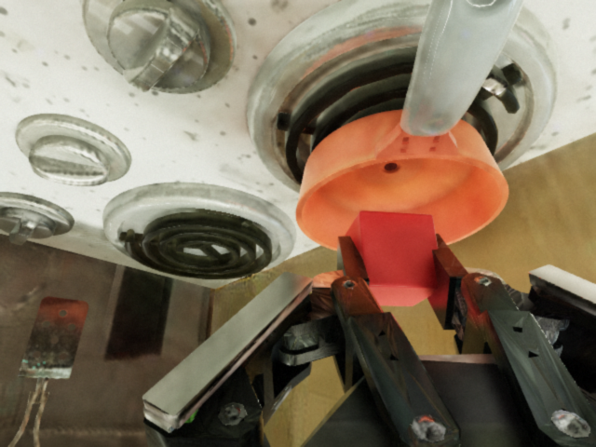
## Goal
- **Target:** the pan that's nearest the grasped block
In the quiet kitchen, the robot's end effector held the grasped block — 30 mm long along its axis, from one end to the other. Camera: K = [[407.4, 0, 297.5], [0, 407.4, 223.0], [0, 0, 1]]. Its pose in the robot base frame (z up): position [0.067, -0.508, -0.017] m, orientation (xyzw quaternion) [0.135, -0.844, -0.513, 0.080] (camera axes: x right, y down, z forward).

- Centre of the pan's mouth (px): (397, 214)
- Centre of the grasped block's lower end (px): (384, 226)
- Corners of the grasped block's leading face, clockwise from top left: (359, 209), (433, 213), (404, 241), (341, 238)
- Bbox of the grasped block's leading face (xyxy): [341, 209, 433, 241]
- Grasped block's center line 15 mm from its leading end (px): (388, 260)
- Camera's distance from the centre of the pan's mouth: 18.4 cm
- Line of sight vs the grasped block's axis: 66 deg
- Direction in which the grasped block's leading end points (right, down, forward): [-0.01, -0.91, 0.42]
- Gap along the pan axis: 9.0 mm
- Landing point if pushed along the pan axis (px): (382, 208)
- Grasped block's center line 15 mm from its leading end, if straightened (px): (387, 260)
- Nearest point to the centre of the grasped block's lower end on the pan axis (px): (399, 232)
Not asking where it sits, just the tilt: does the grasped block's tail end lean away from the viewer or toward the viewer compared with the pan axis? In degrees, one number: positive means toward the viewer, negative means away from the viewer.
-3
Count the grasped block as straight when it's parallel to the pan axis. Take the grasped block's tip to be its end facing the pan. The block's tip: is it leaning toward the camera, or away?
toward
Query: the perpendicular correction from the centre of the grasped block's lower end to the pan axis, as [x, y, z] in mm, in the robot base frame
[-9.0, 2.7, 0.0]
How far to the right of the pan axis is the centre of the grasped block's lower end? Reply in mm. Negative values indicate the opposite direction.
-6.1
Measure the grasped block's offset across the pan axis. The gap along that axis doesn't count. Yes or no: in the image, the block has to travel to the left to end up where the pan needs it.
No
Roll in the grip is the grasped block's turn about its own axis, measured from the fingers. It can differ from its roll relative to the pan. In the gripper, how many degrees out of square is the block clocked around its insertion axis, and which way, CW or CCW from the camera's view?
10° CW
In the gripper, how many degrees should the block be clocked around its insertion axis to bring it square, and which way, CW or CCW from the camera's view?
10° CCW
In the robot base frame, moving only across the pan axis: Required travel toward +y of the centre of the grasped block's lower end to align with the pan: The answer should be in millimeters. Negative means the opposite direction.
2.7
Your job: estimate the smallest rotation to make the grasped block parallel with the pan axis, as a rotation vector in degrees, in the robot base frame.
[2, 2, 0]
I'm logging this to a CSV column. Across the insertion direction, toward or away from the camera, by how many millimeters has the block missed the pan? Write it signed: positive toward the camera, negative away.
7.1
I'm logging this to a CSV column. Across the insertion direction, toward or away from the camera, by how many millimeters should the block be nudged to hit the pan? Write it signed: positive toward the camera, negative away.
-7.1
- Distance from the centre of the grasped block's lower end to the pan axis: 9.4 mm
